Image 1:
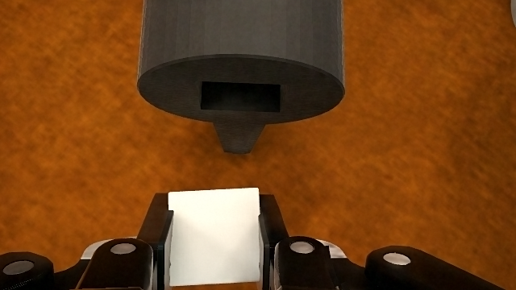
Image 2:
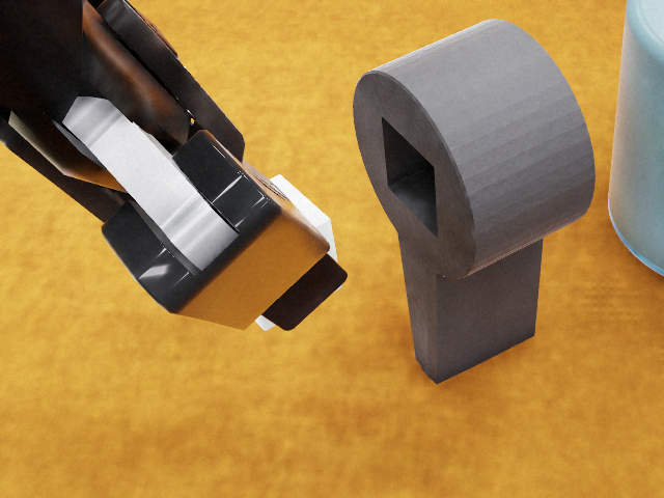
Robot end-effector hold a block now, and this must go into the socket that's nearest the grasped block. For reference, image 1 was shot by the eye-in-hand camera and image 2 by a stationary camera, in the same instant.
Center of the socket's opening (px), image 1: (241,98)
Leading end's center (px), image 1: (217,194)
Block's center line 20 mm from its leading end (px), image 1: (219,264)
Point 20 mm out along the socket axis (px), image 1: (239,166)
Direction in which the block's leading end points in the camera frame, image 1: [-0.05, -0.98, 0.22]
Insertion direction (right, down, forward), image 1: [0.02, -0.97, 0.22]
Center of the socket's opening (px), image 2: (409,177)
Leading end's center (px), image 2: (311,230)
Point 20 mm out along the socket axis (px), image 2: (343,208)
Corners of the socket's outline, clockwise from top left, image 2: (381,115), (434,167), (438,239), (387,187)
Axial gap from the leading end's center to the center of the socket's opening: 27 mm
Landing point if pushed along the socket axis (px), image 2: (399,189)
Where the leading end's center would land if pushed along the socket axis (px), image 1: (220,106)
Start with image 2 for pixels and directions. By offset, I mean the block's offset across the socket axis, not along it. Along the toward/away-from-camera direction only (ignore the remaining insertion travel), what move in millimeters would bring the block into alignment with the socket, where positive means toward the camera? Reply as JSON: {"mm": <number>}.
{"mm": 11}
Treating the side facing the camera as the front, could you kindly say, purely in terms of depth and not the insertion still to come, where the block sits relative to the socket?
Behind it
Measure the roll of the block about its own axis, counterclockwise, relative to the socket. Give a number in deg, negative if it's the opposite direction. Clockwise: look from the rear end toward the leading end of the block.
3.2
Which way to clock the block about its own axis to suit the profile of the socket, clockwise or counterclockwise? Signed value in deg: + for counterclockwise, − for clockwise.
-3.2
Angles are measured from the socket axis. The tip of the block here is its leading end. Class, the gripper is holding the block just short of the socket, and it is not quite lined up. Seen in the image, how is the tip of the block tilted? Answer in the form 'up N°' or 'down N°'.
up 3.1°
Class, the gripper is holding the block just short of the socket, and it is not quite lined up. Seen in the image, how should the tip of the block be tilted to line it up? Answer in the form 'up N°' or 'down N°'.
down 3.1°
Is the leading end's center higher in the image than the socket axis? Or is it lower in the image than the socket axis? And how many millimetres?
Lower, 2 mm
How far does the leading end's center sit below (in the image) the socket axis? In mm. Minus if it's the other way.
2
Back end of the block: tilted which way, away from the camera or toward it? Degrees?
Toward the camera, 2.8°
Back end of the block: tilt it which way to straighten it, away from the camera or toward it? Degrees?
Away from the camera, 2.8°
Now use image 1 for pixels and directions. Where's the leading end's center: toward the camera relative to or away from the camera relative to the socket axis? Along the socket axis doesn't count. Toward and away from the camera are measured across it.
Away
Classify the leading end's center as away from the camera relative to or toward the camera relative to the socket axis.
Away
